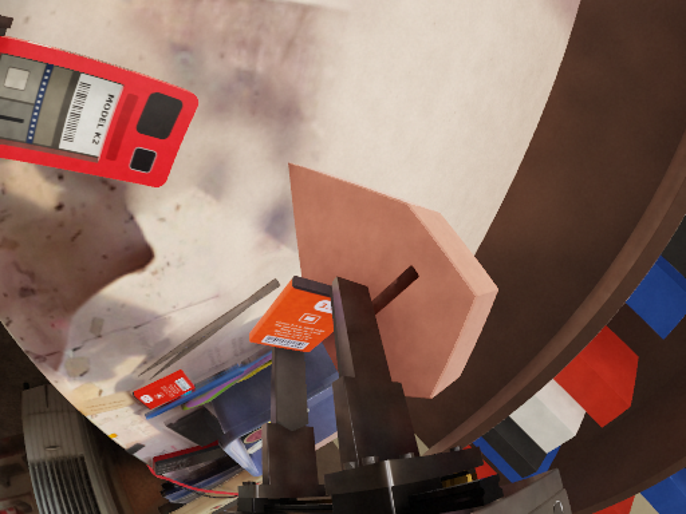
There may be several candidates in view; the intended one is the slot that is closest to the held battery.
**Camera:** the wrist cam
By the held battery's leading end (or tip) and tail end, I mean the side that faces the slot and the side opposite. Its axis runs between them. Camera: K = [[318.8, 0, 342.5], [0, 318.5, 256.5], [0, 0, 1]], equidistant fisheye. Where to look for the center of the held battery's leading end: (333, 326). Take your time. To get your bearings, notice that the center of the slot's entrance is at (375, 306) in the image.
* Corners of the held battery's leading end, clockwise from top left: (308, 344), (364, 293), (366, 303), (308, 353)
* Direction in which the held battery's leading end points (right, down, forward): [0.83, 0.28, 0.49]
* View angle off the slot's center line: 37°
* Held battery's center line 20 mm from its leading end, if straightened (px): (302, 333)
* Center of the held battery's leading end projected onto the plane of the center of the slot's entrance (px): (340, 325)
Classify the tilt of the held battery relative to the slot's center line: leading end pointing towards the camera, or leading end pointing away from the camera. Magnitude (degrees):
12° towards
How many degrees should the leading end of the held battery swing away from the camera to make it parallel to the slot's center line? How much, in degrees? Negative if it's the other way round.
12
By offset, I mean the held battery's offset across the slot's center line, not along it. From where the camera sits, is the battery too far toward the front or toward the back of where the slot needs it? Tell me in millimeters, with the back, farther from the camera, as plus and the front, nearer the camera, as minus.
+23 mm
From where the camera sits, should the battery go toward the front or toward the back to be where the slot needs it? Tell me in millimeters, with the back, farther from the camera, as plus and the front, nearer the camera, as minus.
-23 mm
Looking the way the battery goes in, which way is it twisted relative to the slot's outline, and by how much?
Clockwise, 3°
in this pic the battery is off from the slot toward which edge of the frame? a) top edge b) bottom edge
b
